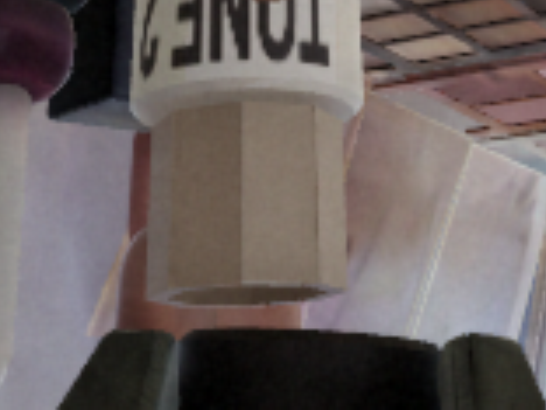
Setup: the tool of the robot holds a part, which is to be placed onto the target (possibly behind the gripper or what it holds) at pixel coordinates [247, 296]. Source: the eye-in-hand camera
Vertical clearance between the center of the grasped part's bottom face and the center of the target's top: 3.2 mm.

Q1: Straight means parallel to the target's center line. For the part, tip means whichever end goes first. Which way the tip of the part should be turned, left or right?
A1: It should be turned to the left.
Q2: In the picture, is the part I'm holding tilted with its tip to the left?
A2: No
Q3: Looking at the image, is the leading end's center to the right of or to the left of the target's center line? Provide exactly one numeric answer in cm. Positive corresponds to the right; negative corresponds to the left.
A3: 0.48
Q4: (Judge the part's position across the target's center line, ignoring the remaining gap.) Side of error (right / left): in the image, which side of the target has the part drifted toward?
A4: Right
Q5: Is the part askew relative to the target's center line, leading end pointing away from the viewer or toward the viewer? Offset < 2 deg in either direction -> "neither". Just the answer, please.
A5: neither
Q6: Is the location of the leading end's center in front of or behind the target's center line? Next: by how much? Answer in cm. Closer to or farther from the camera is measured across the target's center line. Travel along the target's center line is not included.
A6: in front, 0.18 cm
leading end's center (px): [312, 340]
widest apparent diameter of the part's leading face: 268 px
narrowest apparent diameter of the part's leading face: 21 px
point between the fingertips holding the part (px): [307, 392]
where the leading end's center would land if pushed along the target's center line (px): [311, 290]
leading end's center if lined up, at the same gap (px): [246, 344]
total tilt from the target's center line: 5 deg
